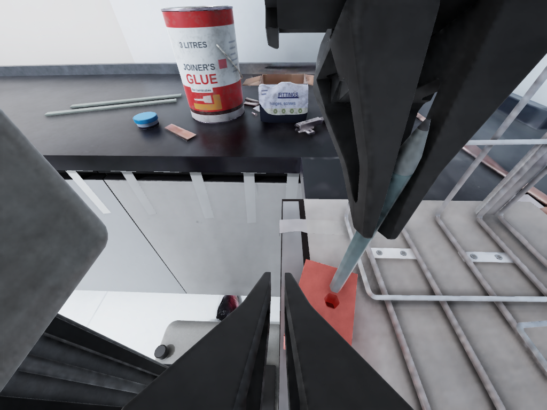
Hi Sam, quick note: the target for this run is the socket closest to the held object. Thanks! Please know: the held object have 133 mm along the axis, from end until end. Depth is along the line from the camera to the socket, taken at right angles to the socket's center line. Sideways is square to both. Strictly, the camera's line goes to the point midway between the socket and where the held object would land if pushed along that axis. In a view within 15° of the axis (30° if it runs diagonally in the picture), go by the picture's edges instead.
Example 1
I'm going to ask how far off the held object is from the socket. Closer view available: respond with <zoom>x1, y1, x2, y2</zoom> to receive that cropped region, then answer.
<zoom>290, 250, 390, 350</zoom>
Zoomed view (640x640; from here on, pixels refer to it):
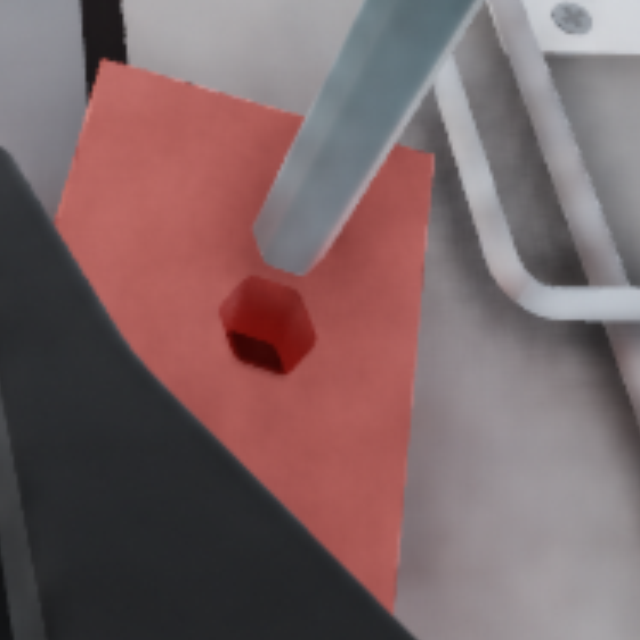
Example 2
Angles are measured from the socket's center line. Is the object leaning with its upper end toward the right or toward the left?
Its upper end is leaning toward the right.
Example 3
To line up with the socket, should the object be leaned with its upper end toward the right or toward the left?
Its upper end should be leaned toward the left.
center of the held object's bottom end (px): (288, 240)
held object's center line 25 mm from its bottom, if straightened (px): (330, 136)
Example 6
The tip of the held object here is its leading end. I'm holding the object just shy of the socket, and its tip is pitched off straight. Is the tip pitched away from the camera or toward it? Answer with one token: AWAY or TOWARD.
AWAY
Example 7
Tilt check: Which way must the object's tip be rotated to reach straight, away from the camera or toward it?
The tip must be rotated 3° toward the camera.
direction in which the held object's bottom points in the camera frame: [0.01, 0.66, 0.75]
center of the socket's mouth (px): (267, 324)
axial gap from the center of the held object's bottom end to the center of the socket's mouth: 9.3 mm
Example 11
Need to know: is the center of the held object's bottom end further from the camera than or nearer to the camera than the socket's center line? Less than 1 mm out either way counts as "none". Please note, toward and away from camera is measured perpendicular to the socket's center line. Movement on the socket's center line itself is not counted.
further
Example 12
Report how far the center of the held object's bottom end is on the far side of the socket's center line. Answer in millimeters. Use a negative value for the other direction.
6.4
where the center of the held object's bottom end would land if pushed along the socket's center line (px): (275, 273)
